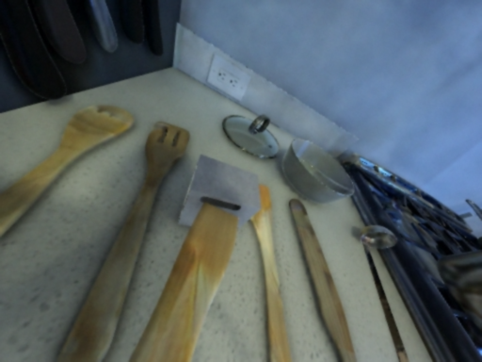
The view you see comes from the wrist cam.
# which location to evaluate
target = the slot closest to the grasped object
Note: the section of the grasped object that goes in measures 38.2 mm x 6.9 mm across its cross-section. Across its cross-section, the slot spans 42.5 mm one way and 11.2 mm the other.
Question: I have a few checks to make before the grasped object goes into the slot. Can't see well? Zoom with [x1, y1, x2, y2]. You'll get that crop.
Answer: [100, 122, 340, 362]
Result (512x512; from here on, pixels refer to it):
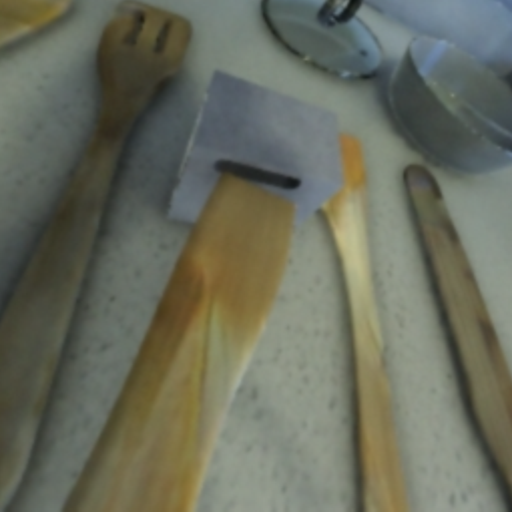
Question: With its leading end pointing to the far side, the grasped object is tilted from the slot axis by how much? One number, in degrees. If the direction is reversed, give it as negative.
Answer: 24
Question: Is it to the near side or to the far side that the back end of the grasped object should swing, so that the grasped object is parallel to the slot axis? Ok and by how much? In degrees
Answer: far side, 24 degrees
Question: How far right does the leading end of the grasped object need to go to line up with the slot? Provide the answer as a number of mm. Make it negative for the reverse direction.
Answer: -1
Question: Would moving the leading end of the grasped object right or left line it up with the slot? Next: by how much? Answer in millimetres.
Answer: left, 1 mm
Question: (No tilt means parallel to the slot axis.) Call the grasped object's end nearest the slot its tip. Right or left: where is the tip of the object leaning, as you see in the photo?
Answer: right
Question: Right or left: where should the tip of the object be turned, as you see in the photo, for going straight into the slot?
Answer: left
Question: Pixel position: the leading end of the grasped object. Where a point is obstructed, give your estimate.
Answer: (259, 190)
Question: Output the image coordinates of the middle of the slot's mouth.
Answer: (258, 175)
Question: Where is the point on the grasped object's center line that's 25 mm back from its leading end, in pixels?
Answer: (248, 227)
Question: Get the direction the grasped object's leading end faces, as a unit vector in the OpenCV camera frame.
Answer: [0.05, -0.40, 0.91]
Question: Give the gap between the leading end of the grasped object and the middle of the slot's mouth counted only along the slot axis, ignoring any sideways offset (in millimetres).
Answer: 6 mm
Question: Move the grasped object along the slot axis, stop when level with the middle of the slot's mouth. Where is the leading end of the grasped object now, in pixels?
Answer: (260, 179)
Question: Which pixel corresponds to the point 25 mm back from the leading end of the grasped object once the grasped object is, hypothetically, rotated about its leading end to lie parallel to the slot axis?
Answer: (253, 244)
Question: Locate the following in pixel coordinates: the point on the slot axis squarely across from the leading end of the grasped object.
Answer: (257, 186)
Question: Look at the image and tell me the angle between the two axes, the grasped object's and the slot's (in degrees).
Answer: 25 degrees
